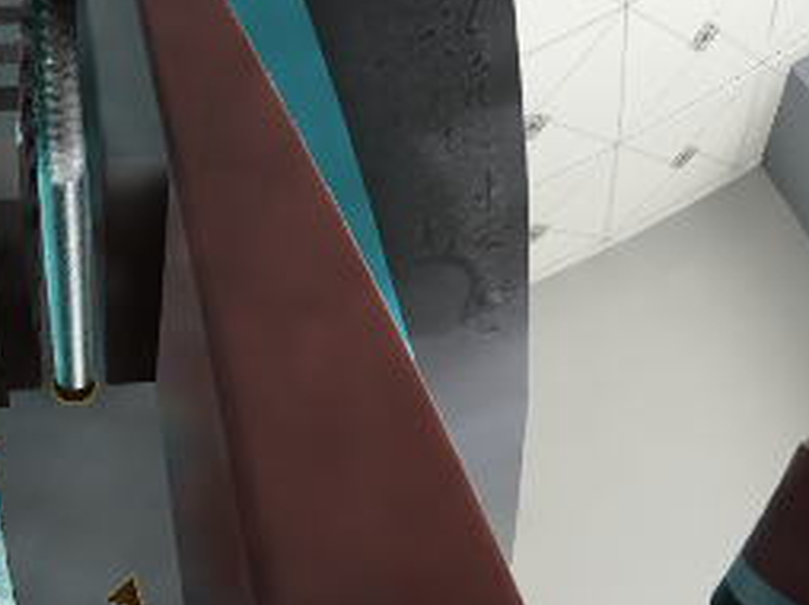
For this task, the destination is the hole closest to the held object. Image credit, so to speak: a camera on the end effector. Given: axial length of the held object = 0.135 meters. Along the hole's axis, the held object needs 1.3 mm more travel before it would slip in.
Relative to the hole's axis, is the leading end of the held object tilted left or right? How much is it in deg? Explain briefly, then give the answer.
Leading end at [74, 377]
50 mm back along its center line: [60, 138]
If it were straight, that would be at [72, 162]
The difference has a component of 11.5 px left
At about 9.7 px/mm, that's 11.5 / 9.7 = 1.2 mm
Its back end leans asin(1.2 / 50) = 1° that way, so its leading end points right
Final answer: 1 degree right
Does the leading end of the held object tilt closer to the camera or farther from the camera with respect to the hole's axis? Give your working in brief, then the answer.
If it were straight, the held object would be seen about 26° from end-on
It's seen about 30° from end-on
Its back end leans 30 - 26 = 4° farther from the camera, so its leading end points closer to the camera
Final answer: Closer
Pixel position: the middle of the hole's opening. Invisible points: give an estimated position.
[74, 385]
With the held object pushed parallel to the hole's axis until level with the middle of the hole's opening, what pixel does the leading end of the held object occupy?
[74, 380]
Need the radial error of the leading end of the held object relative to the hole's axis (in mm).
0.8
